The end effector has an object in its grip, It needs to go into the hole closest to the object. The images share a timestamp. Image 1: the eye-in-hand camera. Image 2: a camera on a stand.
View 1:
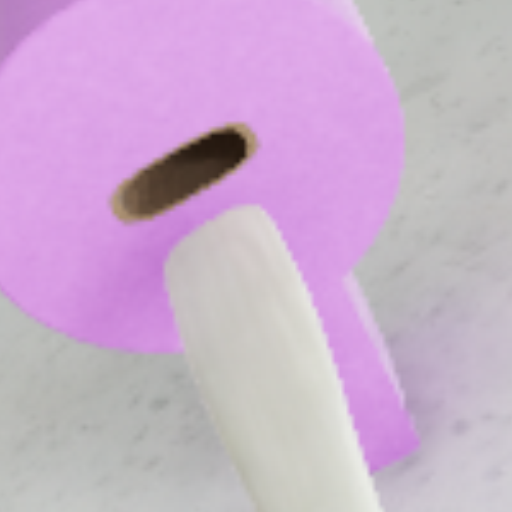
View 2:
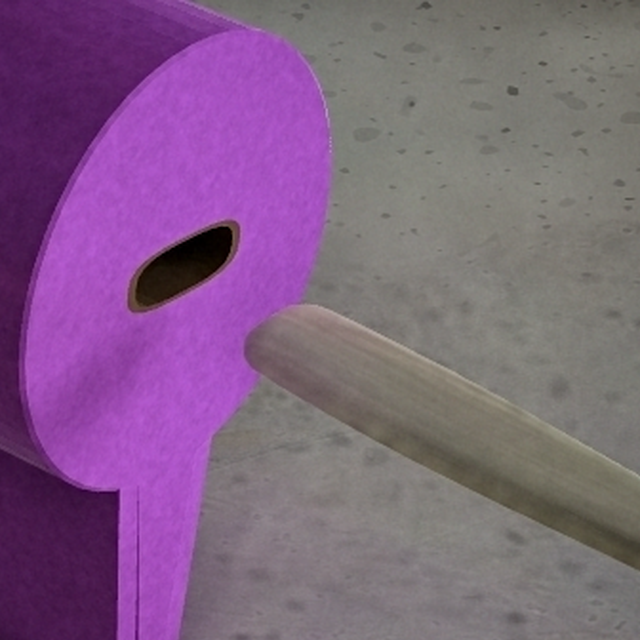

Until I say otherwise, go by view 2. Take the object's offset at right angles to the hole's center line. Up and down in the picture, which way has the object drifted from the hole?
Down

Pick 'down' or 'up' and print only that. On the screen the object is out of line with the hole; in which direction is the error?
down

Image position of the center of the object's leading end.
[266, 325]

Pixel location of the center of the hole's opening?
[184, 266]

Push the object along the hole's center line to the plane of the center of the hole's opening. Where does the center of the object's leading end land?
[186, 289]

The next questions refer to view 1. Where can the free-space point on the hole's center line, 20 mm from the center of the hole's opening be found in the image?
[195, 228]

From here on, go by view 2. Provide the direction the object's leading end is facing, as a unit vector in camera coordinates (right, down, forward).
[-0.78, -0.45, 0.45]

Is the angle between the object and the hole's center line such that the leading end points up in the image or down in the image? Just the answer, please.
Up

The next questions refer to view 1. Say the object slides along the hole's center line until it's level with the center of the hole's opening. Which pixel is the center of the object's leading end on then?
[201, 188]

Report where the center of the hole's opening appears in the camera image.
[183, 173]

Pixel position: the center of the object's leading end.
[211, 229]

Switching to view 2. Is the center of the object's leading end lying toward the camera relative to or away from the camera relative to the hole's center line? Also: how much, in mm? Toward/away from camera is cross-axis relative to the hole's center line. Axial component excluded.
3 mm away

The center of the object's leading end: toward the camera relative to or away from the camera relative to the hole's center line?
Away

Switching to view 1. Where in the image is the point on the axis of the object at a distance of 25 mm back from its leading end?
[242, 315]

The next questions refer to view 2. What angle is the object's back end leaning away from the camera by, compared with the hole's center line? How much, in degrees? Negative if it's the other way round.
4

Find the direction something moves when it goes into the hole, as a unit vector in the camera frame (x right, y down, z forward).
[-0.77, -0.38, 0.52]

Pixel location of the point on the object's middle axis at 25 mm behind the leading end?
[404, 400]

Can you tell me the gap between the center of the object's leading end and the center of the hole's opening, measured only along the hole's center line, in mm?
15

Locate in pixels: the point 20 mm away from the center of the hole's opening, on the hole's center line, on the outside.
[291, 314]
